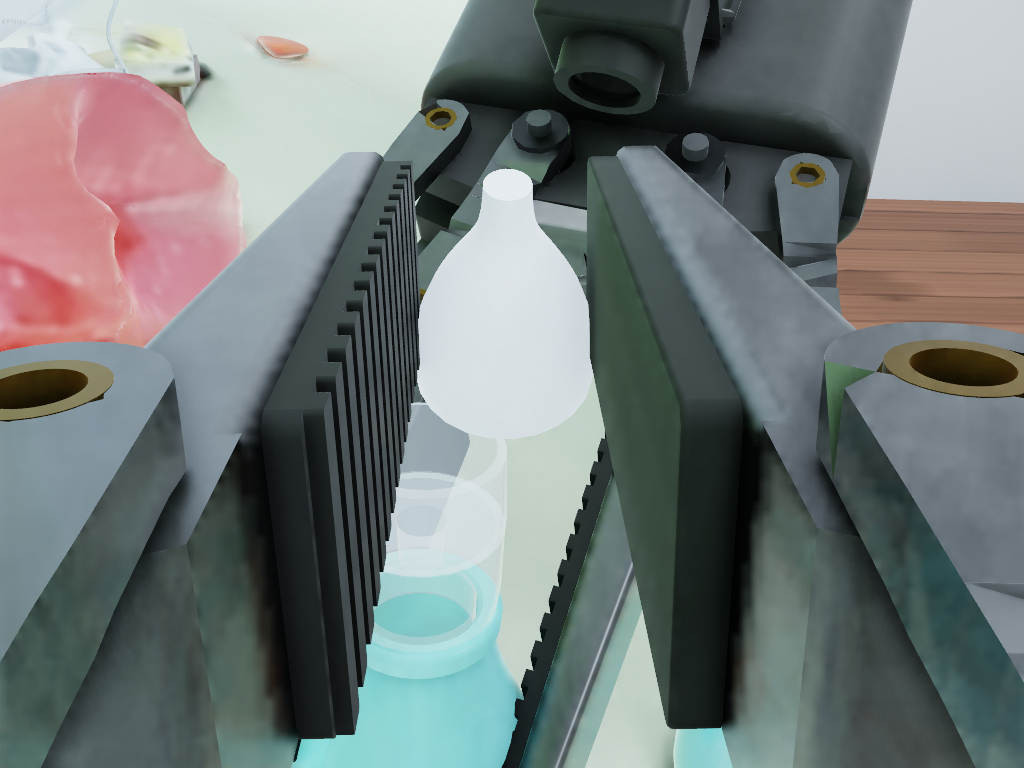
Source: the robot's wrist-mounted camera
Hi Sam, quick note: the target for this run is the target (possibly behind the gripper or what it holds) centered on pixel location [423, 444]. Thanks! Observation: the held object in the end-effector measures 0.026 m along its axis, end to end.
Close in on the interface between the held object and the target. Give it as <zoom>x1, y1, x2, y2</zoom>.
<zoom>80, 60, 640, 620</zoom>
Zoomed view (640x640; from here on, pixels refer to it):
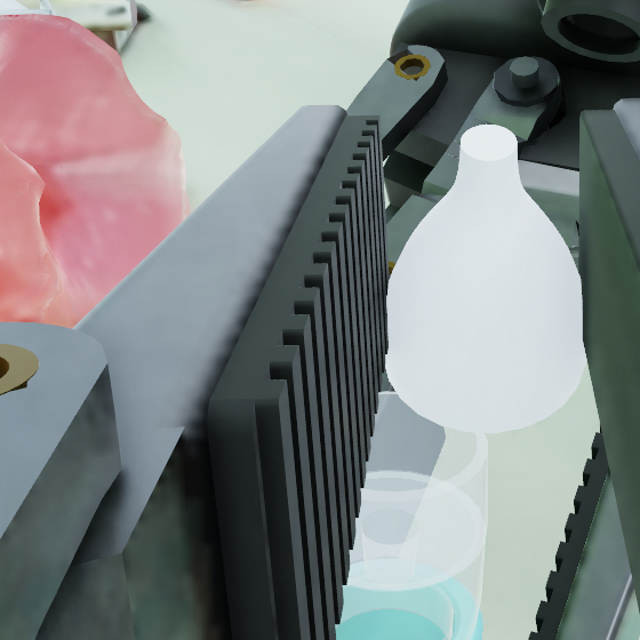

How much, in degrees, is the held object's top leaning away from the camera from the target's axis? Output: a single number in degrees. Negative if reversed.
-18

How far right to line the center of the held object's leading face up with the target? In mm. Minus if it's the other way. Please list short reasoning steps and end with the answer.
Lower end at x=484, y=354, target at x=392, y=439
Gap along the axis ≈ 9.5 mm
Pushed straight on, it lands at x=480, y=435
Its miss has a component of 87.7 px right
Scale that way ≈ 10.01 px/mm
Offset = 87.7 / 10.01 = 8.8 mm
Answer: -8.8

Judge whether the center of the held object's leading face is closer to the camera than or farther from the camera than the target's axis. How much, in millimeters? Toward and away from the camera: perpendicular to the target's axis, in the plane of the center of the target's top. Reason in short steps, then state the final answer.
Lower end at x=484, y=354, target at x=392, y=439
Gap along the axis ≈ 9.5 mm
Pushed straight on, it lands at x=480, y=435
Its miss has a component of 7.4 px farther from the camera
Scale that way ≈ 5.65 px/mm
Offset = 7.4 / 5.65 = 1.3 mm
Answer: 1.3 mm farther

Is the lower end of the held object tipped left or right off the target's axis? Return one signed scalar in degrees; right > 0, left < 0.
2

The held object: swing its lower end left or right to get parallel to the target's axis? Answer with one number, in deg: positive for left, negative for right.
2
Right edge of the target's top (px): x=488, y=442
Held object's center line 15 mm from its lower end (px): x=487, y=241
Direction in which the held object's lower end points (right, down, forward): [-0.02, 0.65, 0.76]
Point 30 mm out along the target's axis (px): x=395, y=155
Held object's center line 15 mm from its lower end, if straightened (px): x=492, y=211
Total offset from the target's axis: 8.9 mm
